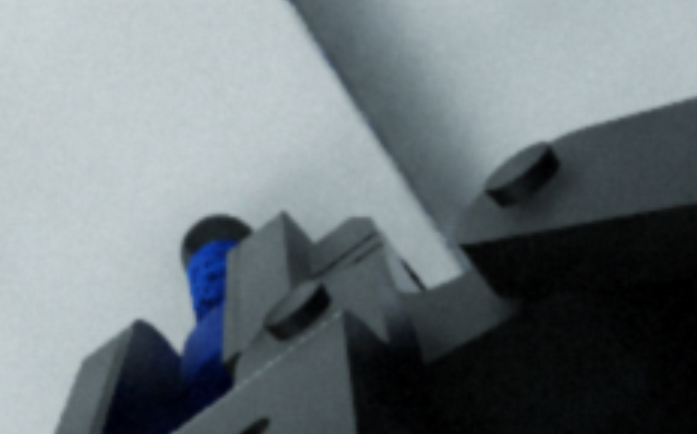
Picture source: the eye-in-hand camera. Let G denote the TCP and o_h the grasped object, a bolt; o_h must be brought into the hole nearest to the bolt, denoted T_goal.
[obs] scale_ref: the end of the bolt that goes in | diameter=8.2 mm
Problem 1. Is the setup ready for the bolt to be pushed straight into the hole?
No. Swing the bolt's back end 3° left and 11° up in the image, pivoting on its leading end. Then push it straight in.

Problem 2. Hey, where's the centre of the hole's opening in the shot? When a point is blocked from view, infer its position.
(220, 253)

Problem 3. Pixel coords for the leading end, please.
(223, 270)

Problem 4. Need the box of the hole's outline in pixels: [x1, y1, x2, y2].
[181, 215, 259, 290]

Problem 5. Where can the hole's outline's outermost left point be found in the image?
(181, 254)

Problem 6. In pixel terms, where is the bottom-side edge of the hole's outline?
(221, 291)

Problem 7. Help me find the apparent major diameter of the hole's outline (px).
78 px

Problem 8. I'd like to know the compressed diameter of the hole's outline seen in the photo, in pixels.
74 px

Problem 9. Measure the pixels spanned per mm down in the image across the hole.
8.4

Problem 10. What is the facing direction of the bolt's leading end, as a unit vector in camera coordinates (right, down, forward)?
[-0.17, -0.37, 0.91]

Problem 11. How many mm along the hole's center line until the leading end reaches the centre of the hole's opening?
Hard to tell from nearly end-on: roughly 0 to 12 mm. A look from the side would settle it.

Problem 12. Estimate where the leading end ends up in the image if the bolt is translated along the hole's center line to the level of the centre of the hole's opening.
(220, 256)
